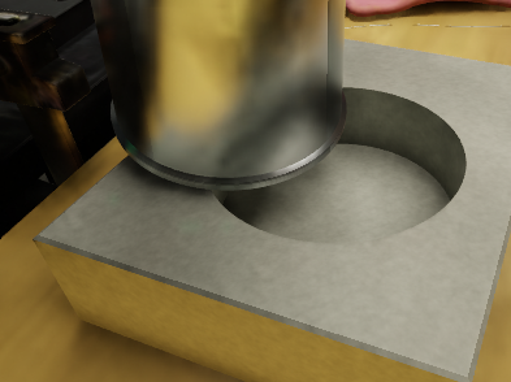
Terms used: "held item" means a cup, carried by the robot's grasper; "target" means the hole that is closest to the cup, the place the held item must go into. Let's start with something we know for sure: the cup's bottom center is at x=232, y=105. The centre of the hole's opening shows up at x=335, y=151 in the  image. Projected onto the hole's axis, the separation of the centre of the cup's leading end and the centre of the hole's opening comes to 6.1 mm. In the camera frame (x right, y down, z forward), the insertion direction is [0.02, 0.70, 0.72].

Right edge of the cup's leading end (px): x=345, y=104
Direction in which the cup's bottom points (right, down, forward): [-0.08, 0.59, 0.80]
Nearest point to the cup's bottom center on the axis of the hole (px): x=335, y=132
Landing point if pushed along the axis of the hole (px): x=235, y=124

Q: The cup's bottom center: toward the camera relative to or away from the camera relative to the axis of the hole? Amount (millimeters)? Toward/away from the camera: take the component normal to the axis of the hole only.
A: 17.5 mm away

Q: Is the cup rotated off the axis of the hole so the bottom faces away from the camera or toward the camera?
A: Away

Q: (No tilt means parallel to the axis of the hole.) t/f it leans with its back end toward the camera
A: true

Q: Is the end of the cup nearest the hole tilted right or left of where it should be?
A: left

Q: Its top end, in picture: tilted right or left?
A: right
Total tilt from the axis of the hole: 10°
